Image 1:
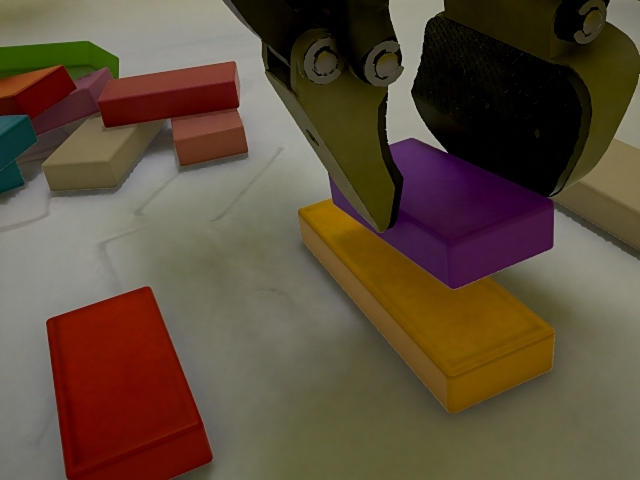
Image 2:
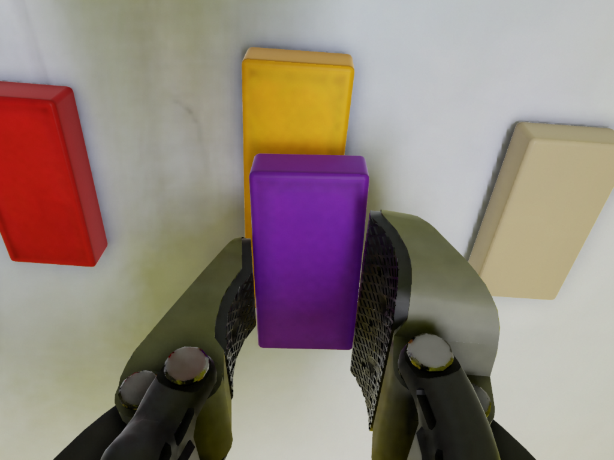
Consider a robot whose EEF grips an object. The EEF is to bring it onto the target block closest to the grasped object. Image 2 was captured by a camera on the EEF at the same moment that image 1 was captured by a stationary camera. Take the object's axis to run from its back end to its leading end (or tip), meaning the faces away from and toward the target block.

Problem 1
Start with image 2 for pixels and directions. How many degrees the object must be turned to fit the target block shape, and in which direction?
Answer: 3° clockwise
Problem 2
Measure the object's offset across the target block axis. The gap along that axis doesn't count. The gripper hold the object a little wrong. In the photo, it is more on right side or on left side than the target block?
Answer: Right side
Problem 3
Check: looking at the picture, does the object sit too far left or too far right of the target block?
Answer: Too far right
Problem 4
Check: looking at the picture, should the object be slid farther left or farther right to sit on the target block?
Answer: Farther left
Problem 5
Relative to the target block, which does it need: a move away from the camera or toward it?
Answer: toward
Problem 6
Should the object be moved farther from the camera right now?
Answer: No
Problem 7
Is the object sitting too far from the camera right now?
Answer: Yes
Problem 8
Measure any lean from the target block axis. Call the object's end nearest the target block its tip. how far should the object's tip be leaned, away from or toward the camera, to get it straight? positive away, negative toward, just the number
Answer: -4°
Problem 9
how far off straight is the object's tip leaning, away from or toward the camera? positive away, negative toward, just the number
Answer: +4°
